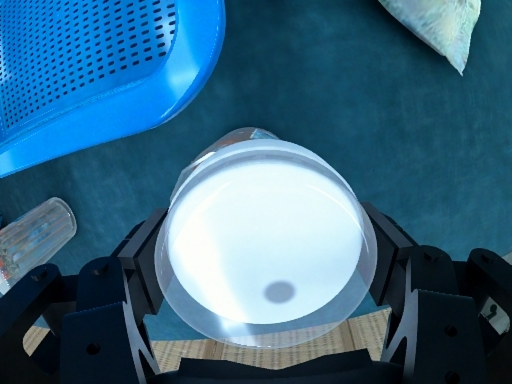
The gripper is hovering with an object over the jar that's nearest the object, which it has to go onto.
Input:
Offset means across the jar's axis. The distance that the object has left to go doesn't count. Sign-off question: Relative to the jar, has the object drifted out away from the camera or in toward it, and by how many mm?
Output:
In toward the camera, 8 mm
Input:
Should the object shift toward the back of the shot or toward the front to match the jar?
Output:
Toward the back
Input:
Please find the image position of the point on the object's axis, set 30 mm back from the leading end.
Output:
(267, 277)
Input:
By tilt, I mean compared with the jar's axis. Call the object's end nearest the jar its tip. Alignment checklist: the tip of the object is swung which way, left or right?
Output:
left
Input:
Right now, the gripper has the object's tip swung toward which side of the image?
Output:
Left
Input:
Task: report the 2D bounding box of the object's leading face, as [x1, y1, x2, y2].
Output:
[176, 138, 349, 293]
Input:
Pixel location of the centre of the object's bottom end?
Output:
(263, 228)
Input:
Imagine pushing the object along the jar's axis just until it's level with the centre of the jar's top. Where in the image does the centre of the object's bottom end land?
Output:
(266, 209)
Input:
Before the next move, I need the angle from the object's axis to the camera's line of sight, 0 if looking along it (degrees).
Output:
28°
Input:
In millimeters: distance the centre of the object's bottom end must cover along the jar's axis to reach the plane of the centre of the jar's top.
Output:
17 mm
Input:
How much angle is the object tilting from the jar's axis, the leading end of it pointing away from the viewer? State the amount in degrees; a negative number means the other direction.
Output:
2
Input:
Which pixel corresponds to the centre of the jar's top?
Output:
(232, 216)
